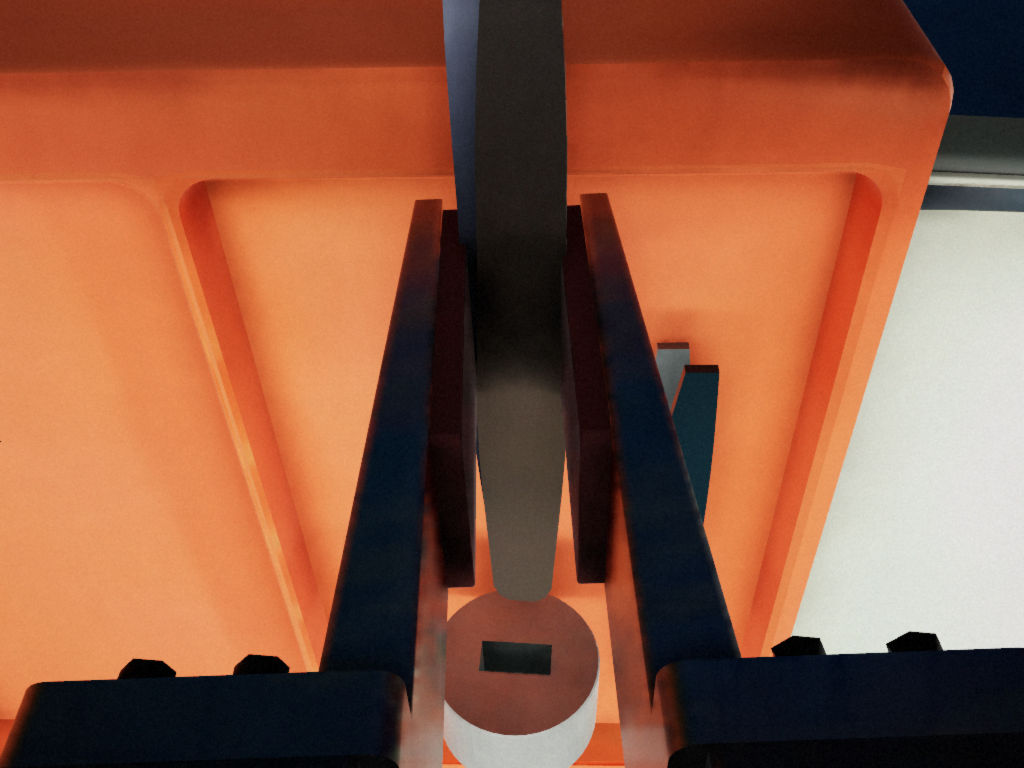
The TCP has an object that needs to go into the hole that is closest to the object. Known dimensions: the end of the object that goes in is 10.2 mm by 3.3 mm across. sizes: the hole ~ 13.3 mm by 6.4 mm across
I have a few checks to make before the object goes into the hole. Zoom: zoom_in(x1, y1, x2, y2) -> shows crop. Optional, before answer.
zoom_in(330, 400, 680, 750)
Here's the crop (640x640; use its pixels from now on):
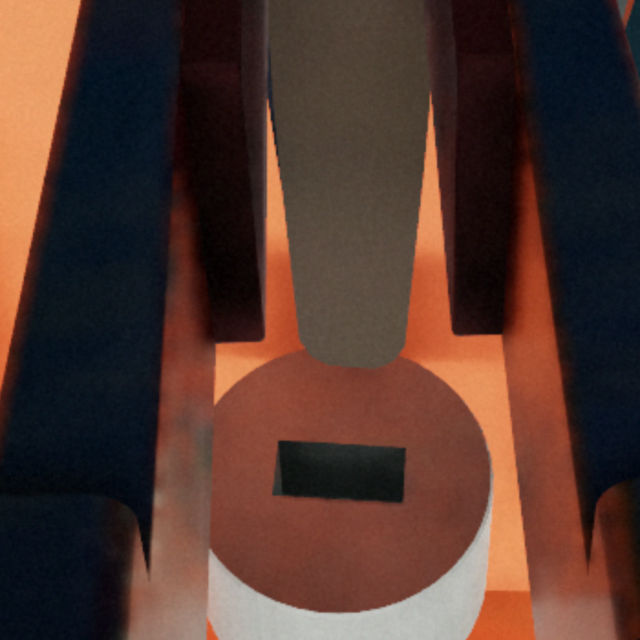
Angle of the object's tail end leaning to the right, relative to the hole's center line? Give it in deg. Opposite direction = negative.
0
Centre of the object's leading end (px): (353, 352)
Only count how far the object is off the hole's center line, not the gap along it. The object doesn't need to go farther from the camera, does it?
Yes, it does.
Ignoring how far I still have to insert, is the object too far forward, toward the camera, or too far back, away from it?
It's too far forward.
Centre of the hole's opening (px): (339, 471)
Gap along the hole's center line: 23.1 mm
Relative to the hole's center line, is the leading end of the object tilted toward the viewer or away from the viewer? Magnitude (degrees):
2 deg away
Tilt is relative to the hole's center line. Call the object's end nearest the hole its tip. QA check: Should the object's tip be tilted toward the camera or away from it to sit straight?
The tip should be tilted 2° toward the camera.
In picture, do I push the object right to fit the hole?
No
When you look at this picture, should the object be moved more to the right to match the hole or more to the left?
left
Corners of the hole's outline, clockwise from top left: (278, 439), (406, 447), (402, 503), (272, 495)
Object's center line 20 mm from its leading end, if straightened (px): (350, 216)
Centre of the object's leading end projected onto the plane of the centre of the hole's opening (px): (356, 483)
